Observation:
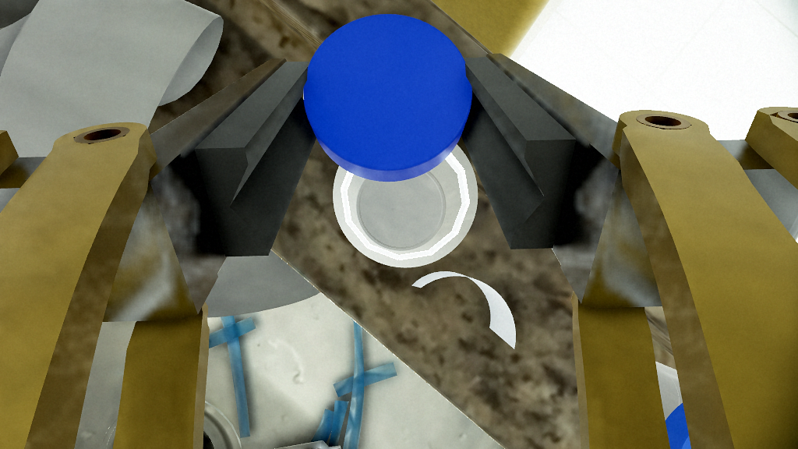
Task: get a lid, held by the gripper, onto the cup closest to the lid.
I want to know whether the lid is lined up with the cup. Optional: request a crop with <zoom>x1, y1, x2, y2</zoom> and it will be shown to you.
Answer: <zoom>180, 0, 610, 430</zoom>
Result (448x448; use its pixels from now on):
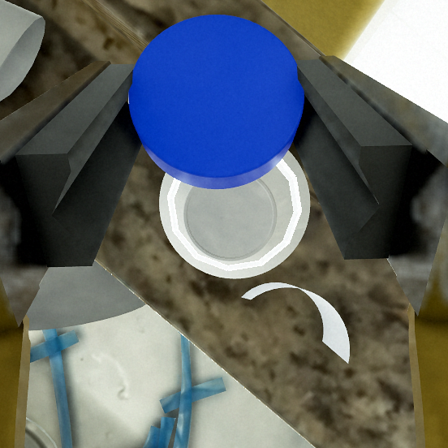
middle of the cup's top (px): [234, 203]
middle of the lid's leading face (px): [217, 110]
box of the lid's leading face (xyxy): [135, 36, 298, 189]
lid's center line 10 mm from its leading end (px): [216, 92]
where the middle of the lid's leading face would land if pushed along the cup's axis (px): [217, 117]
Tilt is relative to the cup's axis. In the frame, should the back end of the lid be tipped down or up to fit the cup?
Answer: down
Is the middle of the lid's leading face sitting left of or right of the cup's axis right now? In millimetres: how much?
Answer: 5.2 mm left
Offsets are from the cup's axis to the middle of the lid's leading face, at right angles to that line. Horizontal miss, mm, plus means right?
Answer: -5.2 mm
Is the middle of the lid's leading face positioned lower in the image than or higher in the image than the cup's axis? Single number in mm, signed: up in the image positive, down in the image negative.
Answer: 25.5
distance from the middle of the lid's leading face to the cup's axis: 26.0 mm
